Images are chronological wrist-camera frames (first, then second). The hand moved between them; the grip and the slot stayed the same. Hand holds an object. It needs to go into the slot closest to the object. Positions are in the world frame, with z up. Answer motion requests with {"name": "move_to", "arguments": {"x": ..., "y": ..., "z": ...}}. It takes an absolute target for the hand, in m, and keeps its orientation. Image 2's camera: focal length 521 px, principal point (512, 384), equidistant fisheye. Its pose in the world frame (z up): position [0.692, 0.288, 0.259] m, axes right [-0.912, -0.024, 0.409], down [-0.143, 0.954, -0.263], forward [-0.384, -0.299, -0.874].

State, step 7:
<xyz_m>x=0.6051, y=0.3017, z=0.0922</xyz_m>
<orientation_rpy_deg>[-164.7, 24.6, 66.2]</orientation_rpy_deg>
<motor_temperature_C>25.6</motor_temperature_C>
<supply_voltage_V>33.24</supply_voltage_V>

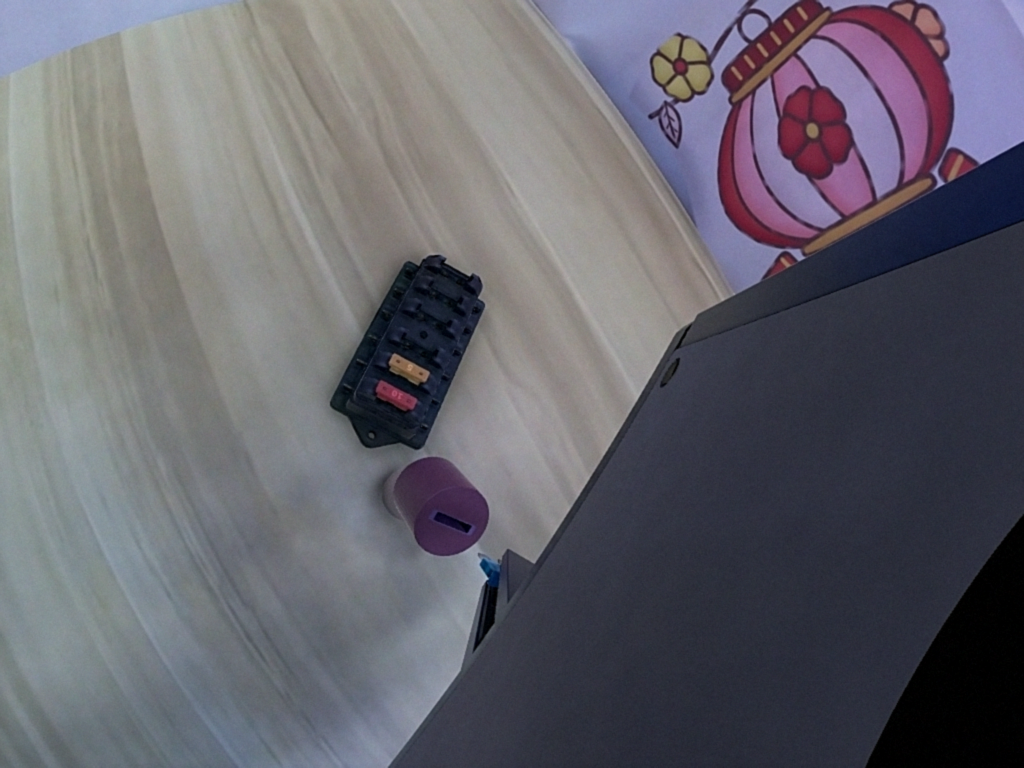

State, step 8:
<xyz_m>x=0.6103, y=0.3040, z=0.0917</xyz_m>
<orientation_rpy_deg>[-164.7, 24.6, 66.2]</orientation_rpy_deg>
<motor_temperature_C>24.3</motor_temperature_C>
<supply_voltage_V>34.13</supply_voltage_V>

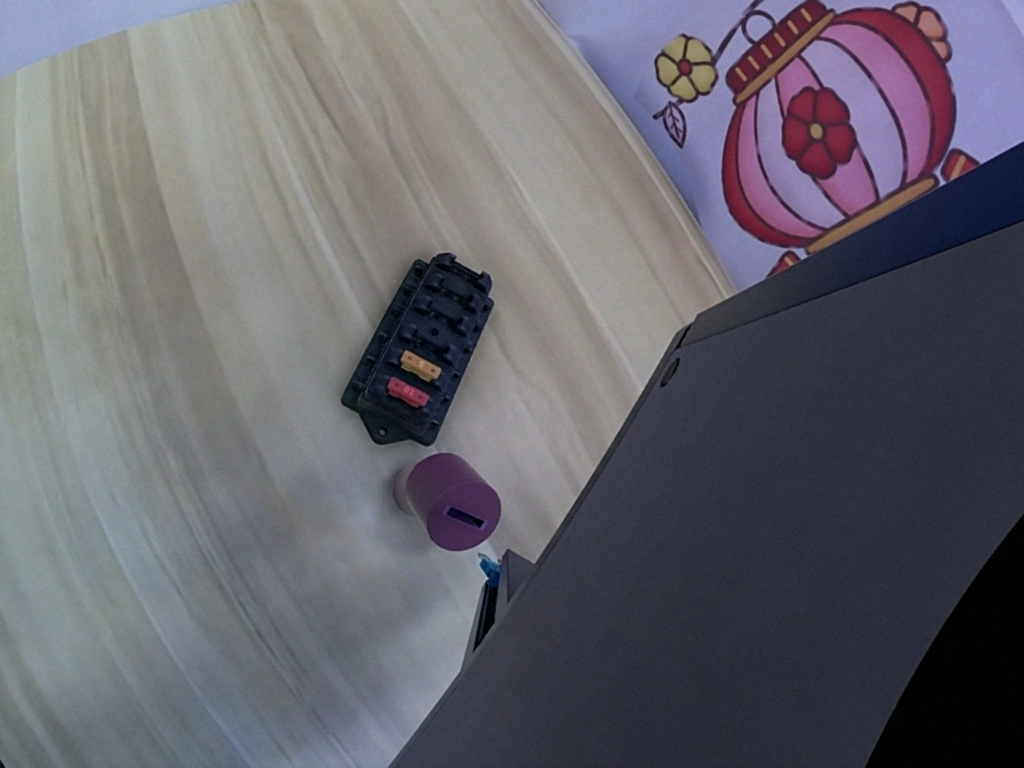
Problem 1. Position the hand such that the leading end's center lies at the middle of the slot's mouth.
{"name": "move_to", "arguments": {"x": 0.6120, "y": 0.2886, "z": 0.0659}}
